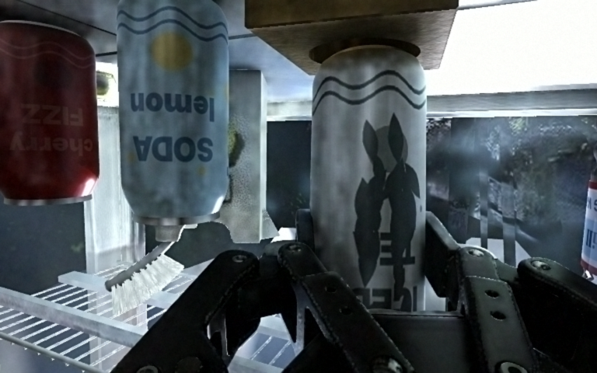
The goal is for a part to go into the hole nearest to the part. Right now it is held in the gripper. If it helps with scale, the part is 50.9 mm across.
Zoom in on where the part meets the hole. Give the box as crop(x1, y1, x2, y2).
crop(170, 0, 540, 370)
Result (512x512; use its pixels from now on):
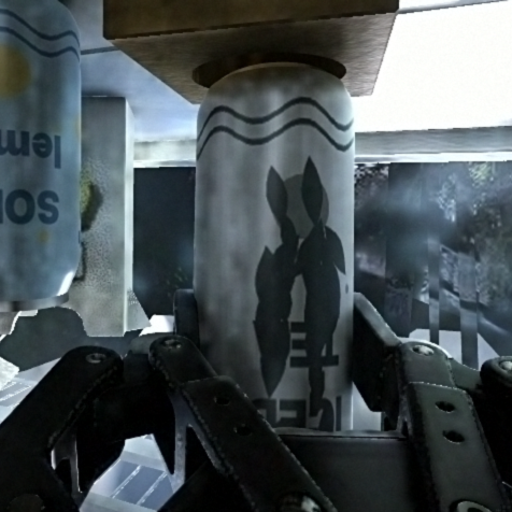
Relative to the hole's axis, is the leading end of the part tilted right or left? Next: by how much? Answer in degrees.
1 deg left
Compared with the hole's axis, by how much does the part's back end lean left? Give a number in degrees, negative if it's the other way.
-1
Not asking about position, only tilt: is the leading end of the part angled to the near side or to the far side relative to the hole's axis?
far side
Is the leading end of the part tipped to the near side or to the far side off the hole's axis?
far side
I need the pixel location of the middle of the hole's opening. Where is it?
x=266, y=76
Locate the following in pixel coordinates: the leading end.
x=273, y=86
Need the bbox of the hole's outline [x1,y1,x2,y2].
[190, 52, 346, 94]
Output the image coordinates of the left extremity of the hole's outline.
x=191, y=78
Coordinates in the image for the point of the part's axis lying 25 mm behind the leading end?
x=272, y=160
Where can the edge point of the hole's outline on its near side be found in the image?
x=266, y=52
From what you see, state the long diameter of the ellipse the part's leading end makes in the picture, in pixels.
126
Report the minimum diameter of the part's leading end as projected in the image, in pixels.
49
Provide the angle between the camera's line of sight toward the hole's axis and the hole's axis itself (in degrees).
75
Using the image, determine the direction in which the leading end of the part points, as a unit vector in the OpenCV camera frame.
[0.02, -1.00, 0.04]
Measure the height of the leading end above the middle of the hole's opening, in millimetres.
4.3
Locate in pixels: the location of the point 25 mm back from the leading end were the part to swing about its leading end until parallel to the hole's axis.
x=271, y=162
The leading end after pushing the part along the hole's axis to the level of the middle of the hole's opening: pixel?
x=274, y=73
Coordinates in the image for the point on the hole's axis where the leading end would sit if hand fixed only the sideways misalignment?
x=265, y=89
